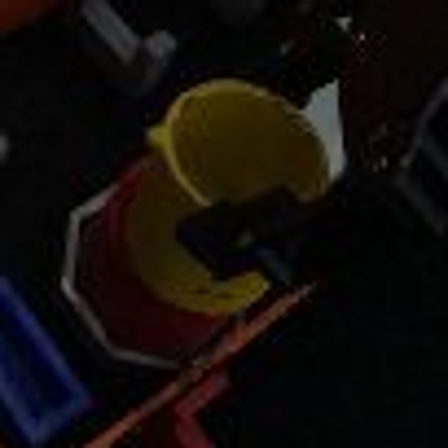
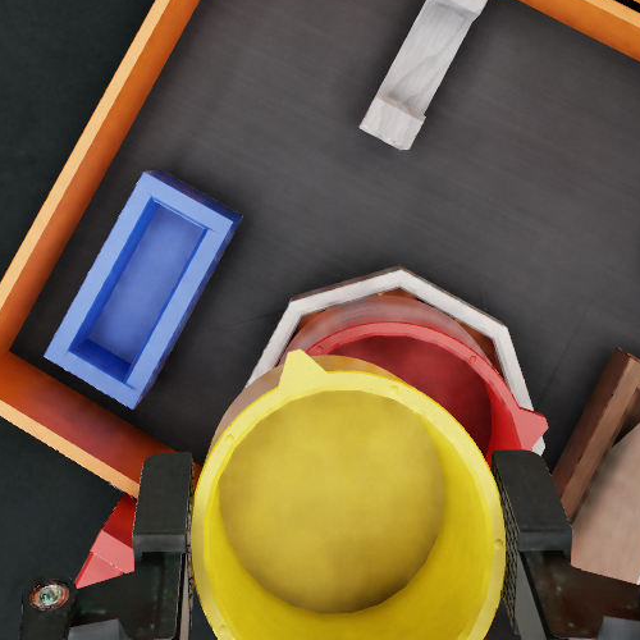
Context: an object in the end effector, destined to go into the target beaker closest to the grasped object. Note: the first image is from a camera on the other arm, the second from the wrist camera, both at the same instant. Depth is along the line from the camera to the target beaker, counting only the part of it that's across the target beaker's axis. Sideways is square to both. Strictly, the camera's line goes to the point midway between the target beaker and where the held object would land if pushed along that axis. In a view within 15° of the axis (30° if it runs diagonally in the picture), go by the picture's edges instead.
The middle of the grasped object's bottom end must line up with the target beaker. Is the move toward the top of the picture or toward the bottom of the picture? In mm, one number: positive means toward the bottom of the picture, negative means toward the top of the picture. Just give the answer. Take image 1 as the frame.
-4.2
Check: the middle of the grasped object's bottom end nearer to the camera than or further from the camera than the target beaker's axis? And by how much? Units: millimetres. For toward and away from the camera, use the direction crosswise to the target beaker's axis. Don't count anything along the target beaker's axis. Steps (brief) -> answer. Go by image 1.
Image 1: leading end at (201, 242), target beaker at (193, 230)
Image 2: leading end at (330, 486), target beaker at (393, 463)
Let g be the gap along the axis, d the offset away from image 1's camera, and s the offset downward in image 1
s ≈ 4.2 mm
In image 1 it looks -1.1 mm out along the axis: 0.58 g + 0.81 d - 0.01 s = -1.1
In image 2 it looks -12.5 mm across the axis (right is positive): 0.9 d - 0.43 s = -12.5
Solving: g = 14.8 mm, d = -11.9 mm
So: nearer, 11.9 mm
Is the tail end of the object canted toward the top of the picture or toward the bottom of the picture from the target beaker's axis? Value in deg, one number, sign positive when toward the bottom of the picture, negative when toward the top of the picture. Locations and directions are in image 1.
-8
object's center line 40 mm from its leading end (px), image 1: (244, 157)
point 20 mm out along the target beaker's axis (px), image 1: (219, 199)
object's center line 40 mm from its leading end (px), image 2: (346, 533)
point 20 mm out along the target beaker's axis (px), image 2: (398, 494)
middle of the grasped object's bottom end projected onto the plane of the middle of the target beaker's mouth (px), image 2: (330, 464)
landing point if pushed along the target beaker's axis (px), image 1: (182, 263)
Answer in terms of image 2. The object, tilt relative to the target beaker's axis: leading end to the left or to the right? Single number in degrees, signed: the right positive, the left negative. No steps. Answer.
-5
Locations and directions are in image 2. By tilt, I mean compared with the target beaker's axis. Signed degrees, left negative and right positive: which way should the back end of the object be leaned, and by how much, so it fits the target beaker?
-5°
